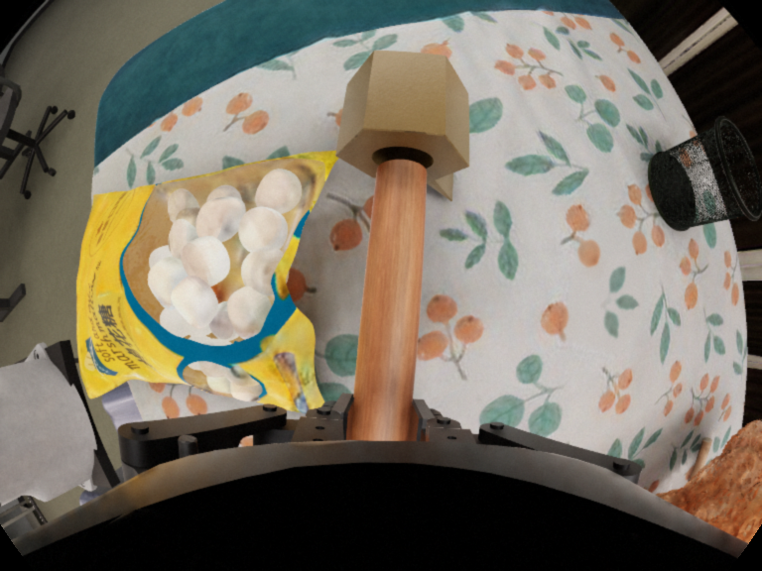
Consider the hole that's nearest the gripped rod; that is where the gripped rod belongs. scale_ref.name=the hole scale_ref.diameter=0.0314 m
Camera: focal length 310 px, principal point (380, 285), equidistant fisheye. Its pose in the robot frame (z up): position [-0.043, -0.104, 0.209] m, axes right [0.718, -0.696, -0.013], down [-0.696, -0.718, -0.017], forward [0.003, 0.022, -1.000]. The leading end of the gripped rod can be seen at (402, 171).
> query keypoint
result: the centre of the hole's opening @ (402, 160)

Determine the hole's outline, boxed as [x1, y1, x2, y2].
[371, 146, 433, 171]
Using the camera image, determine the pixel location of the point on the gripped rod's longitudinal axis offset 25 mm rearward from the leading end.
(398, 215)
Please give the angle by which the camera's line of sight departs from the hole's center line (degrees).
66
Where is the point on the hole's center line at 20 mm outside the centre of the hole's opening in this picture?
(399, 196)
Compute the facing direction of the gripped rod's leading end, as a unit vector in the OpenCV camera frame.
[0.08, -0.99, 0.13]
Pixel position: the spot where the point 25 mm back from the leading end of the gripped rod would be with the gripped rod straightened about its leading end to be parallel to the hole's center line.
(398, 217)
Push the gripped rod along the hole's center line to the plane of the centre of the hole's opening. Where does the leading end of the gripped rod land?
(402, 164)
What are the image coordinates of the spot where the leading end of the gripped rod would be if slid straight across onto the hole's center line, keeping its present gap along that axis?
(401, 167)
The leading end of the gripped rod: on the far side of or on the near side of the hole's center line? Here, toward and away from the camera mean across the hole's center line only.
Far side
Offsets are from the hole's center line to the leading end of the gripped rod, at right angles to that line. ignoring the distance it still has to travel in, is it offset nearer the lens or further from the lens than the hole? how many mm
further from the lens, 5 mm
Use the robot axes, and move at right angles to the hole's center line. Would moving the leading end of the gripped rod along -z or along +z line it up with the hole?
+z
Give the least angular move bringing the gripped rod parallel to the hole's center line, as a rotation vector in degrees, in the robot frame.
[4, -5, 0]
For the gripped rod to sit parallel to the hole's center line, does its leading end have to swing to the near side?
Yes
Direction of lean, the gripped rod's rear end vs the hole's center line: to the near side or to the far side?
Near side
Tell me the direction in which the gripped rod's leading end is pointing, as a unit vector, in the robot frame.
[0.75, 0.65, -0.12]
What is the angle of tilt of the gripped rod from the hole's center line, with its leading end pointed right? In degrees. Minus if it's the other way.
0
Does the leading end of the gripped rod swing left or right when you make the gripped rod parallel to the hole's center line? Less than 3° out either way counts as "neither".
neither
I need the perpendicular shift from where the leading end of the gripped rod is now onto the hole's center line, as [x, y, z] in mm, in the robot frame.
[-0.2, 0.3, 5.4]
